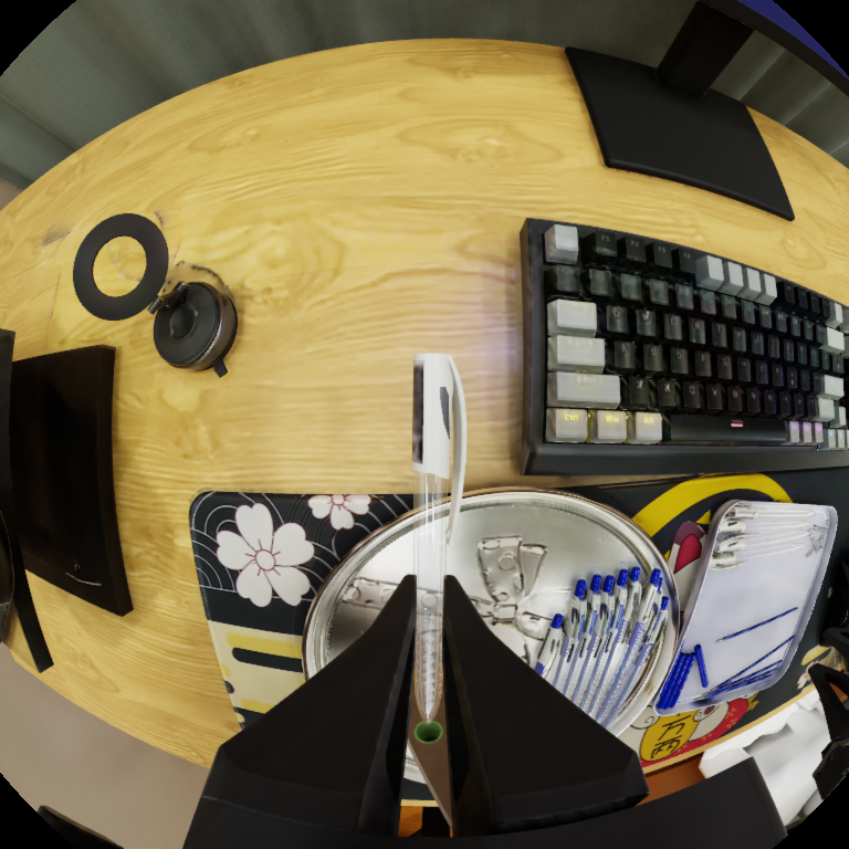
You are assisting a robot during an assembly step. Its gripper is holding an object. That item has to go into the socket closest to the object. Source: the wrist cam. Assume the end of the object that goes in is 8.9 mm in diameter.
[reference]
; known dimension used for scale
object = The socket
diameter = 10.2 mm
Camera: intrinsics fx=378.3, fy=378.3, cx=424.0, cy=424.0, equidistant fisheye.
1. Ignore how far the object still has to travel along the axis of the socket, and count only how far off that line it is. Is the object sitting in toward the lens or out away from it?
in

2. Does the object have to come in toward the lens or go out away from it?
out

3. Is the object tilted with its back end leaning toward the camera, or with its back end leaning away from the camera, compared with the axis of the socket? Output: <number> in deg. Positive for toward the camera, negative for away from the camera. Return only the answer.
-8

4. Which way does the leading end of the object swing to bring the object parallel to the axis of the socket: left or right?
Right

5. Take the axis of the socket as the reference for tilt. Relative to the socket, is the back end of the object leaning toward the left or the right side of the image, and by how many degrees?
Toward the right side, 6 degrees
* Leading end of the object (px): [427, 720]
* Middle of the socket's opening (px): [428, 731]
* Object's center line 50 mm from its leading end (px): [429, 628]
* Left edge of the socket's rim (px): [416, 733]
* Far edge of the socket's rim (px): [426, 722]
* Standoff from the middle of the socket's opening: 21.5 mm
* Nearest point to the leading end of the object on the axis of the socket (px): [424, 710]
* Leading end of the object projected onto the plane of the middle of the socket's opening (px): [432, 741]
